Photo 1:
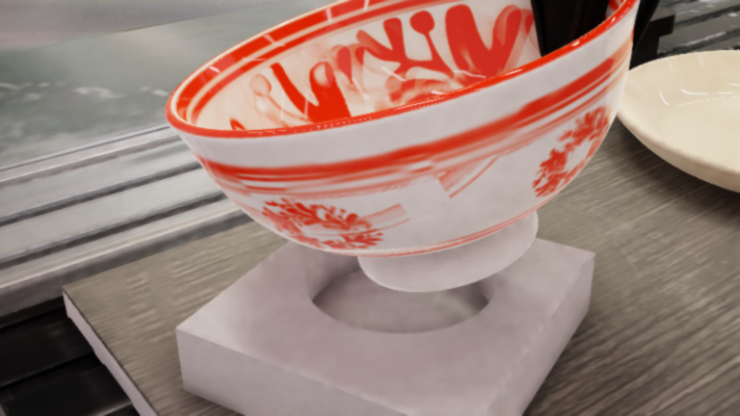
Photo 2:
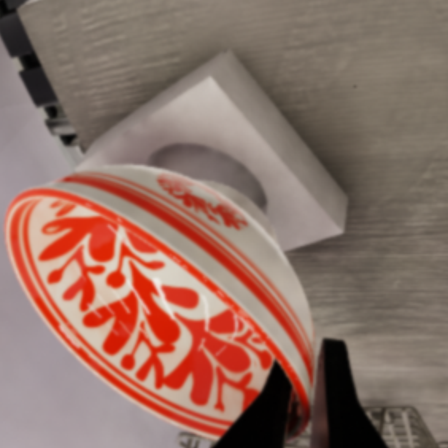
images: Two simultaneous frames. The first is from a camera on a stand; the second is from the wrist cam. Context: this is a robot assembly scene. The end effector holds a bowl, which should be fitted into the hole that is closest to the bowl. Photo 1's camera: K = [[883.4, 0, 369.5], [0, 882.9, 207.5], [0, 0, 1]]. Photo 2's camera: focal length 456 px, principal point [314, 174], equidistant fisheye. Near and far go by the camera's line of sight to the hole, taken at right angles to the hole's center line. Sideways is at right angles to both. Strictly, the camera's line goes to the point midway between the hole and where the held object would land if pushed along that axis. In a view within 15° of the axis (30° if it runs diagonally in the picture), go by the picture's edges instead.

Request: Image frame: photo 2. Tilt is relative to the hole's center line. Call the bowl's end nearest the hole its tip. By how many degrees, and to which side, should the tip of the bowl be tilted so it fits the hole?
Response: 14° to the left
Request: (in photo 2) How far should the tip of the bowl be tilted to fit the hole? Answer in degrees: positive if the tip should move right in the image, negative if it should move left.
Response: -14°
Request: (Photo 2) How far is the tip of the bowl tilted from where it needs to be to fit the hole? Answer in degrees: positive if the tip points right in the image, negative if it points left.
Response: +14°
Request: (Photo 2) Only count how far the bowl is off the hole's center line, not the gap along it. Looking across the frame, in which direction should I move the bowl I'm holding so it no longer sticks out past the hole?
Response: To the left.
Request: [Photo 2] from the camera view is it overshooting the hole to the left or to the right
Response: to the right
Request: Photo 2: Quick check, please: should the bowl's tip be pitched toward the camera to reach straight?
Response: Yes
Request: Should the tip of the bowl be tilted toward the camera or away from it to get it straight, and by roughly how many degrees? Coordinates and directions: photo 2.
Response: Toward the camera, 3°
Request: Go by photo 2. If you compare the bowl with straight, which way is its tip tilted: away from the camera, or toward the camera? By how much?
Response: Away from the camera, 3 degrees
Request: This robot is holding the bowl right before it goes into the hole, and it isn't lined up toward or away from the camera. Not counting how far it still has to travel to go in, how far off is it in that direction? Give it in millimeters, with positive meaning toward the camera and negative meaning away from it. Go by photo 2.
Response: -2 mm
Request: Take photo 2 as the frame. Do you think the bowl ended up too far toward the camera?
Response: No
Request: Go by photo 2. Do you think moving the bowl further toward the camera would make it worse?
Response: No
